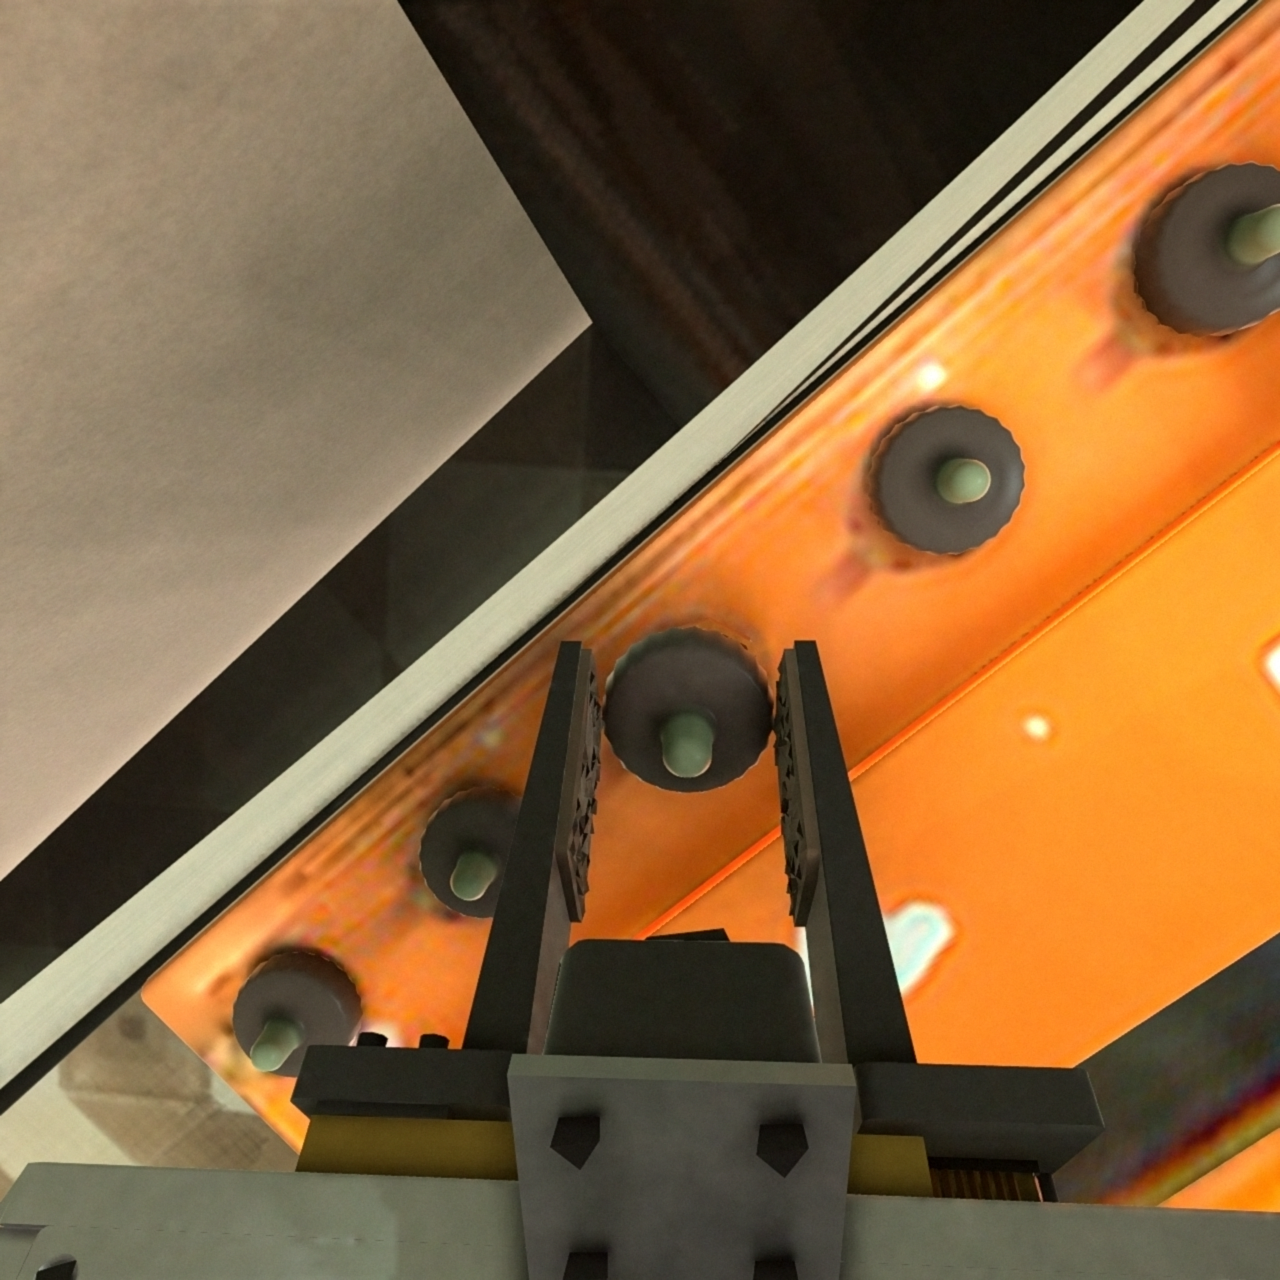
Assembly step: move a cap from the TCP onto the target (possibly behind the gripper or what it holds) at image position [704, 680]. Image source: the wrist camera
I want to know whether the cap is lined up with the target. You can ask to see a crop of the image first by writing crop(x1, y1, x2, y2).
crop(460, 510, 790, 840)
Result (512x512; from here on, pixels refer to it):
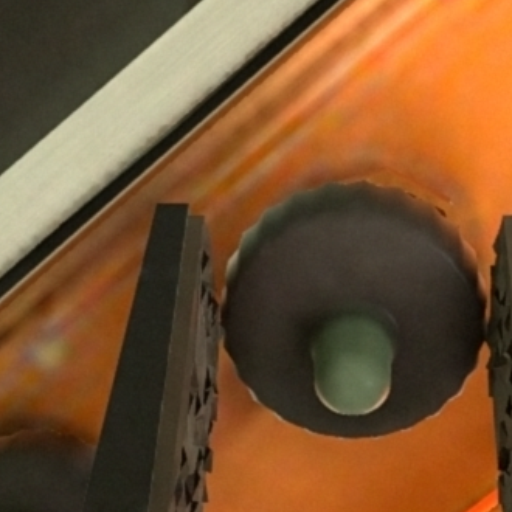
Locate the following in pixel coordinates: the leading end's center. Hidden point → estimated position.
(353,297)
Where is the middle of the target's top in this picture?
(379,264)
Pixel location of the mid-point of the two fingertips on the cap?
(352,277)
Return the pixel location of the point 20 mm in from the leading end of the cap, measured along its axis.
(352,374)
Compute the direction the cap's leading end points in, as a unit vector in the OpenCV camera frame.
[0.06, -0.40, 0.91]
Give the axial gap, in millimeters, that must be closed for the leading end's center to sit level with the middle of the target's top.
Unclear from nearly end-on: probably 25 to 47 mm. A look from the side would settle it.
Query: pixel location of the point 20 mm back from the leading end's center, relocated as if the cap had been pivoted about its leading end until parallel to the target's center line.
(352,339)
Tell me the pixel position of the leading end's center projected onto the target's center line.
(383,321)
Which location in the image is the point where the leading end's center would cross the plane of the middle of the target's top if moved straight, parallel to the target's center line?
(354,243)
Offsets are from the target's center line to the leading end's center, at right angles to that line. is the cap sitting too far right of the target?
no
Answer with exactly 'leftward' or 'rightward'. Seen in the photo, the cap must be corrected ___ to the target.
rightward
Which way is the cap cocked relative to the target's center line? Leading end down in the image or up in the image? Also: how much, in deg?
Up, 13°
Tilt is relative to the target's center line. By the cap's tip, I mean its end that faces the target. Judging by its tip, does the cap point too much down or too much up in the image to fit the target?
up
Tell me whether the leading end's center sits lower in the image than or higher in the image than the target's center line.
Higher
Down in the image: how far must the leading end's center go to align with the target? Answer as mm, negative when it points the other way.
3.4
